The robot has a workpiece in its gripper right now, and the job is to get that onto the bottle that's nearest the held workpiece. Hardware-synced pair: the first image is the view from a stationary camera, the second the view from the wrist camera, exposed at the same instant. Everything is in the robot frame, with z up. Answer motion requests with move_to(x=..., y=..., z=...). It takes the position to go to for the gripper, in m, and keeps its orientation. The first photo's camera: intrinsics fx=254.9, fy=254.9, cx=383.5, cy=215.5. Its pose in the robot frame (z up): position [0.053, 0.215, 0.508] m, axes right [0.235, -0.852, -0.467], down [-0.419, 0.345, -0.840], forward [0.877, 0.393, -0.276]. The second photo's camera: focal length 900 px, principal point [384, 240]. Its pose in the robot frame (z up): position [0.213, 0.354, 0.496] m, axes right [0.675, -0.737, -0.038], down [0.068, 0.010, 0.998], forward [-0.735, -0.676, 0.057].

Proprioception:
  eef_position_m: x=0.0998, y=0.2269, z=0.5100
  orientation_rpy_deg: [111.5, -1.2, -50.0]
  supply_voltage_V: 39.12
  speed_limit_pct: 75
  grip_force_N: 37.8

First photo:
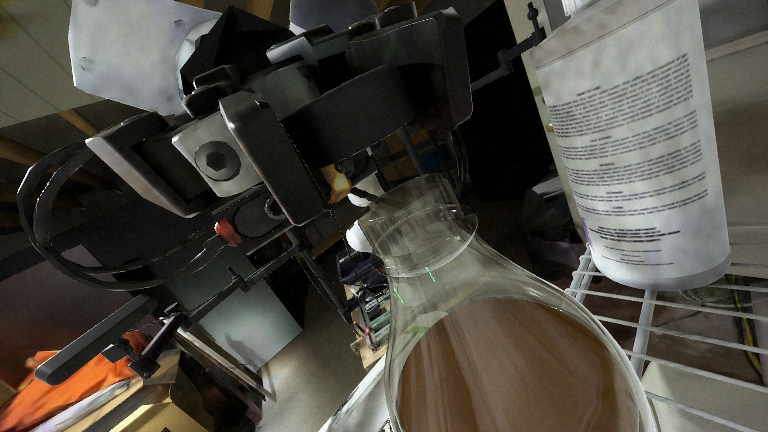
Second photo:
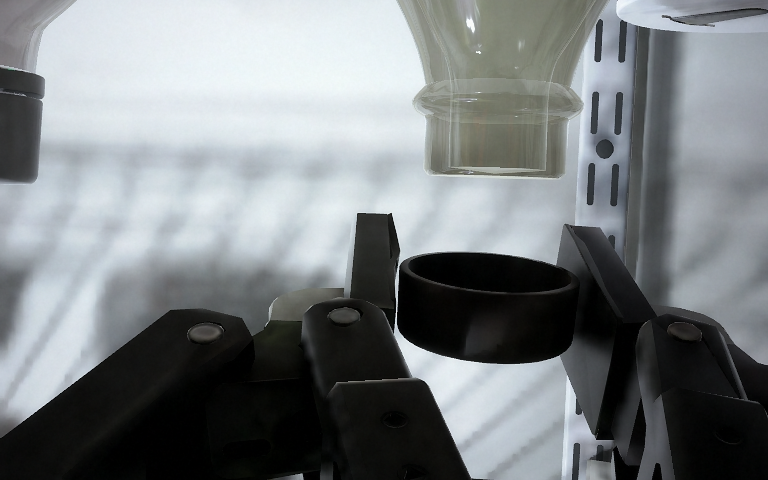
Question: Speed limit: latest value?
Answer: 75%
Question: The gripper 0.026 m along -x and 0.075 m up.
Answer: move_to(x=0.0738, y=0.2269, z=0.5850)
